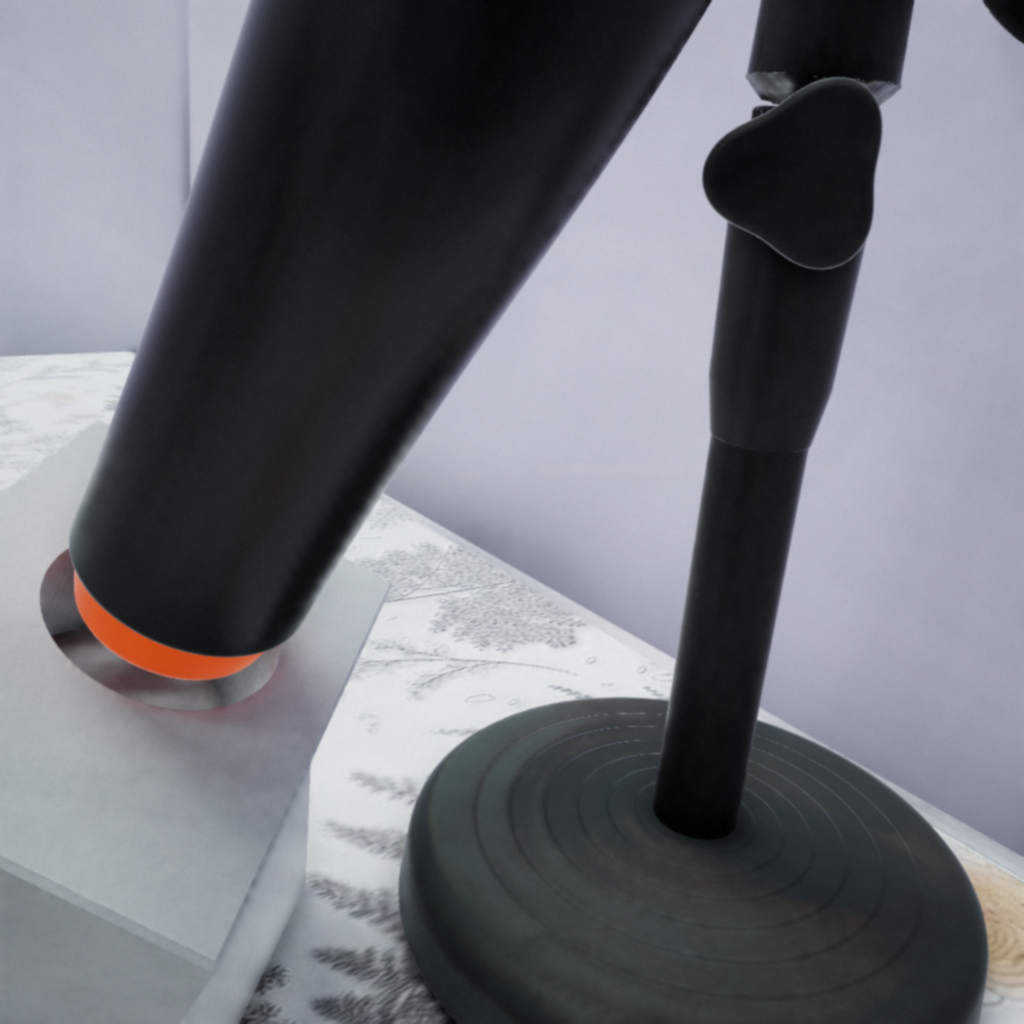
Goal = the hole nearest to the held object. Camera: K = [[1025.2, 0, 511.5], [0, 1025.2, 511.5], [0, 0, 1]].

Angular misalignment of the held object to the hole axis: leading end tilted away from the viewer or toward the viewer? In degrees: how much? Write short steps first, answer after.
Leading end at [170, 614]
50 mm back along its center line: [320, 313]
If it were straight, that would be at [318, 316]
The difference has a component of 3.9 px away from the viewer
At about 3.45 px/mm, that's 3.9 / 3.45 = 1.1 mm
Its tail end leans asin(1.1 / 50) = 1° that way, so its leading end points toward the viewer
Answer: toward, 1°
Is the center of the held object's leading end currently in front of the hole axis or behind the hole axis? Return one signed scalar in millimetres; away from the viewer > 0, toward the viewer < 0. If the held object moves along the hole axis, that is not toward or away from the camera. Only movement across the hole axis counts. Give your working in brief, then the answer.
Leading end at [170, 614], hole at [167, 615]
Gap along the axis ≈ 2.4 mm
Pushed straight in, it lands at [165, 625]
Its miss has a component of 10.2 px toward the viewer
Scale that way ≈ 4.89 px/mm
Offset = 10.2 / 4.89 = 2.1 mm
Answer: -2.1
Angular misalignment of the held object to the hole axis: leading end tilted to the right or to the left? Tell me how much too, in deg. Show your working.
Leading end at [170, 614]
50 mm back along its center line: [320, 313]
If it were straight, that would be at [318, 316]
The difference has a component of 0.8 px to the right
At about 8.87 px/mm, that's 0.8 / 8.87 = 0.1 mm
Its tail end leans asin(0.1 / 50) = 0° that way
Answer: 0°
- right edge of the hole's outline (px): [277, 662]
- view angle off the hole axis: 48°
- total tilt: 1°
